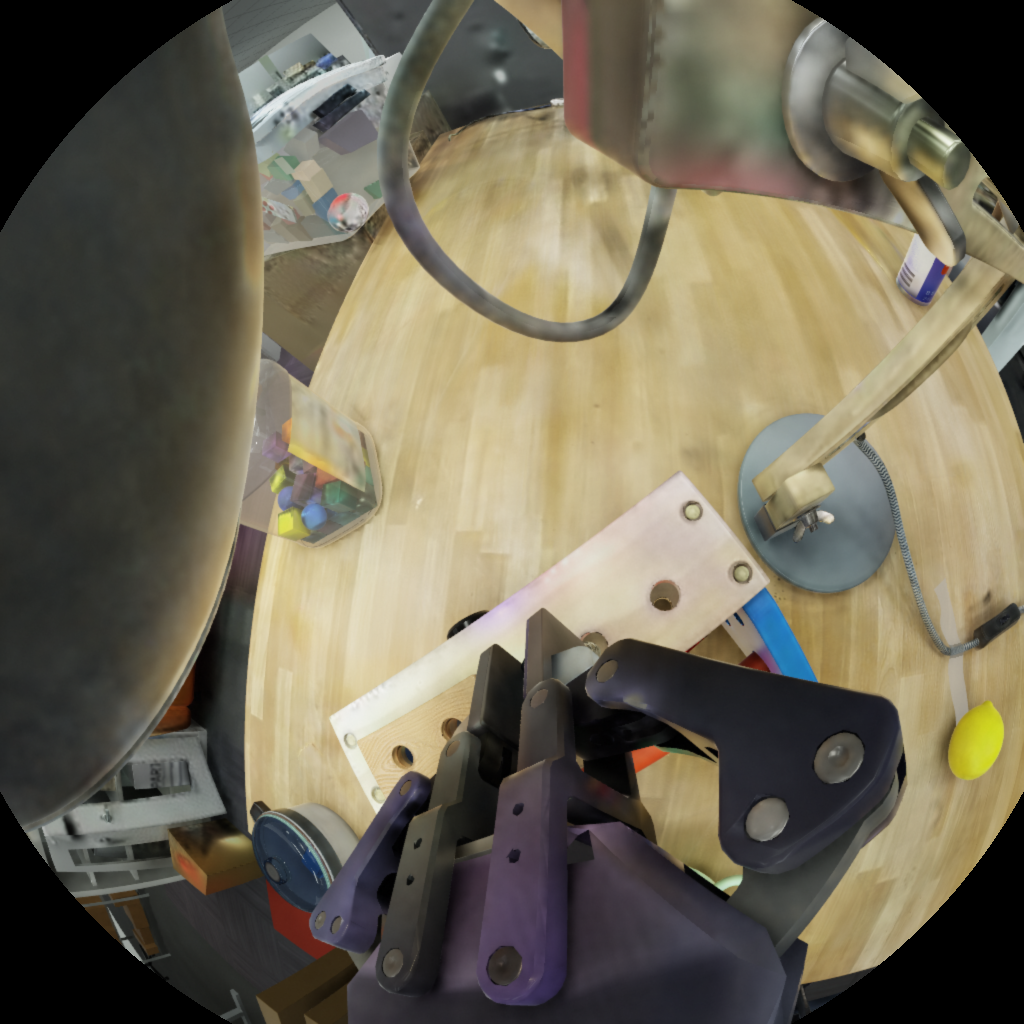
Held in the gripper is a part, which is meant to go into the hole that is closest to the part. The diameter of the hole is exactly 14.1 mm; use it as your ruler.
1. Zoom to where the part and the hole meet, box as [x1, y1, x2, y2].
[550, 600, 650, 700]
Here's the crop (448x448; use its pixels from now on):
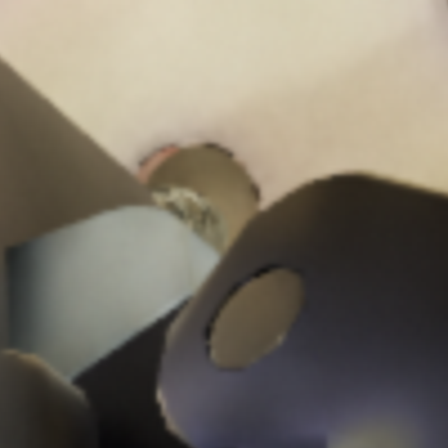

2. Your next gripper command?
Swing the part's back end 9° to the right and 4° toward the top of the picture, pivoting on its leading end. Shift the part 1.9 mm toward the top of the picture. Then guide it straight in.

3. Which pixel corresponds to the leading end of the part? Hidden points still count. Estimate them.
[190, 233]

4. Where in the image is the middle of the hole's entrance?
[190, 211]

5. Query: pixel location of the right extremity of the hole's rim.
[259, 209]

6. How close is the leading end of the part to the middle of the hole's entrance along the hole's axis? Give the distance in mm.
Can't tell exactly when looking along the axis: probably 0 to 12 mm. A side view would settle it.

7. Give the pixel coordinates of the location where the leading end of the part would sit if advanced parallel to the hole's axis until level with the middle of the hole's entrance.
[199, 230]
